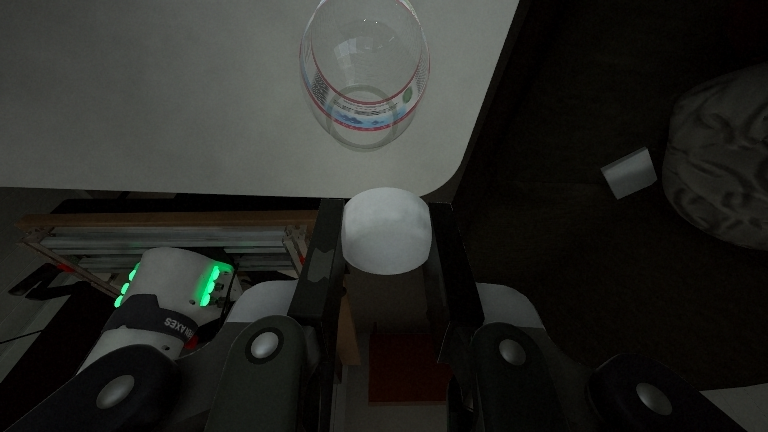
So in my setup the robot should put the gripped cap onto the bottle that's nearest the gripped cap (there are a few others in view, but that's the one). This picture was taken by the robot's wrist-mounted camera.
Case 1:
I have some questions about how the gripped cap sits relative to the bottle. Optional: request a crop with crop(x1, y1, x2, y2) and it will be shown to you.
crop(240, 90, 460, 310)
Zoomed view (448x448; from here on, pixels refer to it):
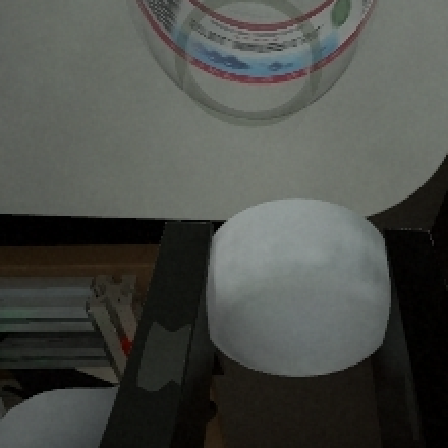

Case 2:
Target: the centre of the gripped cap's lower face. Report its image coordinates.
(297, 266)

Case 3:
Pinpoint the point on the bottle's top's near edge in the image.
(245, 35)

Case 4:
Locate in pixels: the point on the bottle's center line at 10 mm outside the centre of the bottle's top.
(245, 131)

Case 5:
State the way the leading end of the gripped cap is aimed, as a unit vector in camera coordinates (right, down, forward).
[0.01, -0.72, 0.69]

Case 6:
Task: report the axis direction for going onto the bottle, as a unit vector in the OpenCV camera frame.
[-0.02, -0.76, 0.65]

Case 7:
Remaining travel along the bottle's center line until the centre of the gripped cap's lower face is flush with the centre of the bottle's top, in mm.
29.9 mm

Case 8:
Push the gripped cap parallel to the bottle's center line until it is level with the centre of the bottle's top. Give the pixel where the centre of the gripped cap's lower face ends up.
(293, 147)

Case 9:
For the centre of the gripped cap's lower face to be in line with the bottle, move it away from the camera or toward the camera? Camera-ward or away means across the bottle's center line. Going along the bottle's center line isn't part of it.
Toward

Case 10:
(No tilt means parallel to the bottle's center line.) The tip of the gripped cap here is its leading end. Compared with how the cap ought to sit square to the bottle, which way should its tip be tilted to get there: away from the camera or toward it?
Toward it

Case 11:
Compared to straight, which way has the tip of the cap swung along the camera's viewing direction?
Away from the camera

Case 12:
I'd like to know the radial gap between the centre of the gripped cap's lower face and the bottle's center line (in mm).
13.8
